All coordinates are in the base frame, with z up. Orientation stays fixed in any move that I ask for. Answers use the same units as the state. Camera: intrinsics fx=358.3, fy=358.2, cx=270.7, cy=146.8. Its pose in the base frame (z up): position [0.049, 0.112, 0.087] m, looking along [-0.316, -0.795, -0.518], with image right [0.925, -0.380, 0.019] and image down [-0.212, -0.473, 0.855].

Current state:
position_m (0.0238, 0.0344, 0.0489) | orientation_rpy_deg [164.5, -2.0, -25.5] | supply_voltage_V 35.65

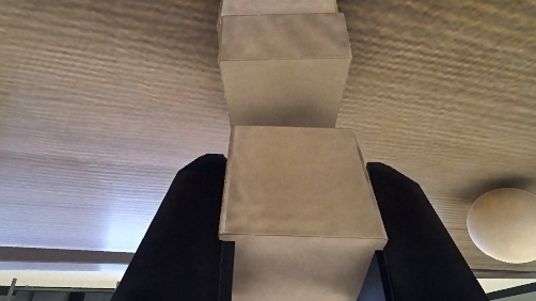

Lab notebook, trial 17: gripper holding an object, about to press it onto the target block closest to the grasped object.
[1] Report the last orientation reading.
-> [164.5, -2.0, -25.5]
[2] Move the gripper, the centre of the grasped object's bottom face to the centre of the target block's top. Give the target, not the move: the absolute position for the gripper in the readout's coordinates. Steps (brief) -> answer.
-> Now at (0.0238, 0.0344, 0.0489)
Move by (-0.0022, -0.0018, -0.0122)
x: 0.0238 - 0.0022 = 0.0216
y: 0.0344 - 0.0018 = 0.0326
z: 0.0489 - 0.0122 = 0.0367
Answer: (0.0216, 0.0326, 0.0367)
